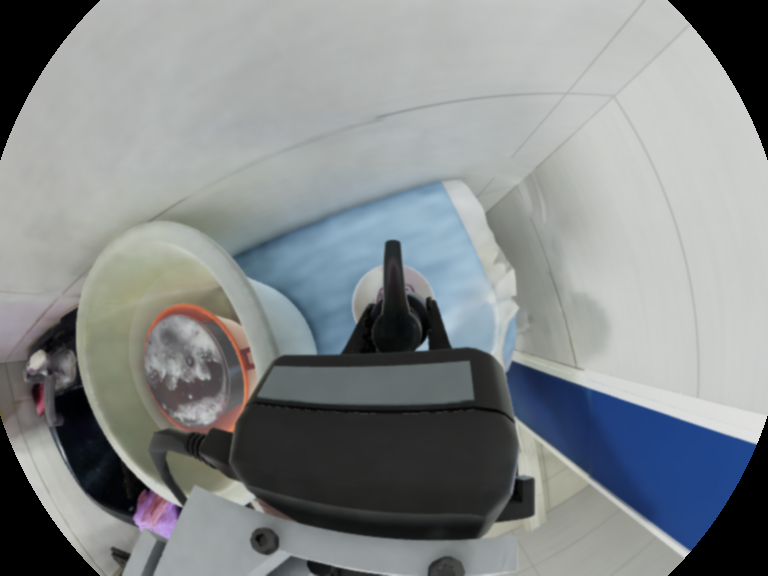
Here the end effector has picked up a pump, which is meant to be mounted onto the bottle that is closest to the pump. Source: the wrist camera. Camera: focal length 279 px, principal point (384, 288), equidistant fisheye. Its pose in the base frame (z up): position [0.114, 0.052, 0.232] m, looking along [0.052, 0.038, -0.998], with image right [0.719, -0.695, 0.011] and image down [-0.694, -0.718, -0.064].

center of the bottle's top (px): (397, 302)
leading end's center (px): (404, 318)
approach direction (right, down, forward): [-0.01, 0.06, 1.00]
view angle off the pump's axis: 12°
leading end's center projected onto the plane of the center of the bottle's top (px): (403, 318)
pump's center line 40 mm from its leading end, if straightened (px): (412, 323)
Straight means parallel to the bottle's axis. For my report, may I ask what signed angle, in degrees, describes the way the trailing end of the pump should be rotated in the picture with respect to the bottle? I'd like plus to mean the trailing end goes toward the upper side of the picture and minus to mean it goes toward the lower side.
+6°
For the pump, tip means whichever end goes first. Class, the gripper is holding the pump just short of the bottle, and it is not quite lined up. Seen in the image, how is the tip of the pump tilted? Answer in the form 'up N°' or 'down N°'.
up 6°
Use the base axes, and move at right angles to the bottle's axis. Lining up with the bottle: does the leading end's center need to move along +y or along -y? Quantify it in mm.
+y, 8.6 mm
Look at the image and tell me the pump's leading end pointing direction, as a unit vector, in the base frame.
[0.23, -0.07, -0.97]
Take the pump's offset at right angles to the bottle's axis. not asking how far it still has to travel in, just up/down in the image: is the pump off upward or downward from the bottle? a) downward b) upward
a
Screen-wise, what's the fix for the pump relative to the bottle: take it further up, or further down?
Take it further up on the screen.
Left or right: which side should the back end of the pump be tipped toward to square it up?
Right
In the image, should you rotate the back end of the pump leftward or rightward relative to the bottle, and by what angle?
Rightward, 12°
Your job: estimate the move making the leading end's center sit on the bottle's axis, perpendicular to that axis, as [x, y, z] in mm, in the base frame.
[3.8, 8.6, 0.0]
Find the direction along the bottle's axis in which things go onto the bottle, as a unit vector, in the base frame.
[0.00, 0.00, -1.00]
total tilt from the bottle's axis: 14°
